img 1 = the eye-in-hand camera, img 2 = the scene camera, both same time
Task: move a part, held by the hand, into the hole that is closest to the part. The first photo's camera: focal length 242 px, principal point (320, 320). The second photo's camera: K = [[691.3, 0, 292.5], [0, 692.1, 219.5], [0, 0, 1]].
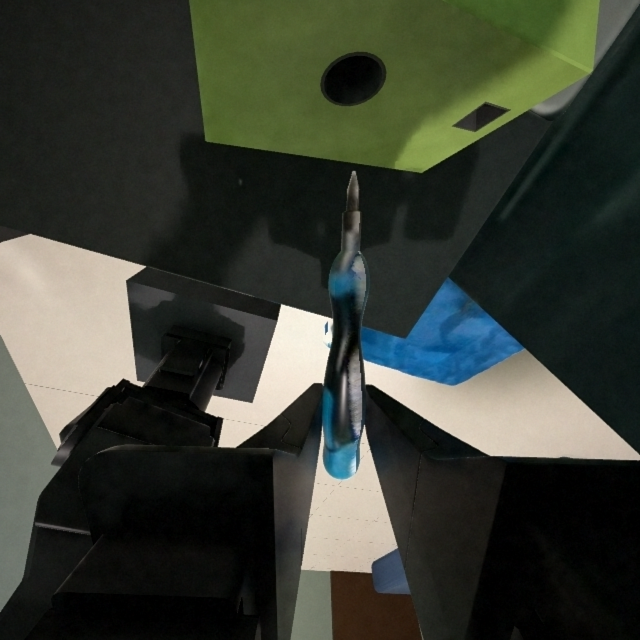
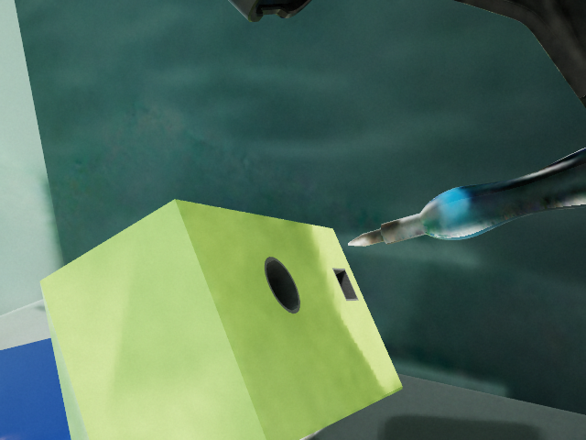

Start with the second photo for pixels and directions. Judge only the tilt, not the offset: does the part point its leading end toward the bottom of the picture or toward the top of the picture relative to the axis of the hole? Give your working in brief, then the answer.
Leading end at (348, 244)
50 mm back along its center line: (520, 197)
If it were straight, that would be at (506, 162)
The difference has a component of 37.4 px toward the bottom of the picture
At about 3.75 px/mm, that's 37.4 / 3.75 = 10.0 mm
Its tail end leans asin(10.0 / 50) = 12° that way, so its leading end points toward the top of the picture
Final answer: up

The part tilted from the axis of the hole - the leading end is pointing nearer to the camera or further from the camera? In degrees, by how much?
further, 2°

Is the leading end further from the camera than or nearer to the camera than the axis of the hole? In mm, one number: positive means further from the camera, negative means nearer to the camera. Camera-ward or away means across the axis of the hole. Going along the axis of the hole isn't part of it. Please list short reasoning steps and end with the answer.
The second photo: leading end at (348, 244), hole at (282, 284)
The first photo: leading end at (354, 171), hole at (352, 82)
Let g be the gap along the axis, d the offset away from the second photo's camera, and s the offset downward in the second photo
s ≈ -1.8 mm
In the second photo it looks 22.6 mm out along the axis: 0.92 g + 0.4 d = 22.6
In the first photo it looks -0.4 mm across the axis (right is positive): 0.94 d - 0.33 s = -0.4
Solving: g = 25.0 mm, d = -1.1 mm
Final answer: -1.1
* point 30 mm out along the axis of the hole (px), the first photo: (356, 190)
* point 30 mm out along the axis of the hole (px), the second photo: (366, 241)
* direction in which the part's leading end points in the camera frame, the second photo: [-0.89, 0.26, 0.38]
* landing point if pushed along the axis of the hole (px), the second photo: (278, 280)
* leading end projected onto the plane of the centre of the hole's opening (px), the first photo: (351, 77)

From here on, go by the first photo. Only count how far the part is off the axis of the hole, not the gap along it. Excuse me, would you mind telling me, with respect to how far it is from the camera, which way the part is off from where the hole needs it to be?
Too near the camera

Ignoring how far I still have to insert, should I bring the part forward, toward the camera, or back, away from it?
I should bring it back.
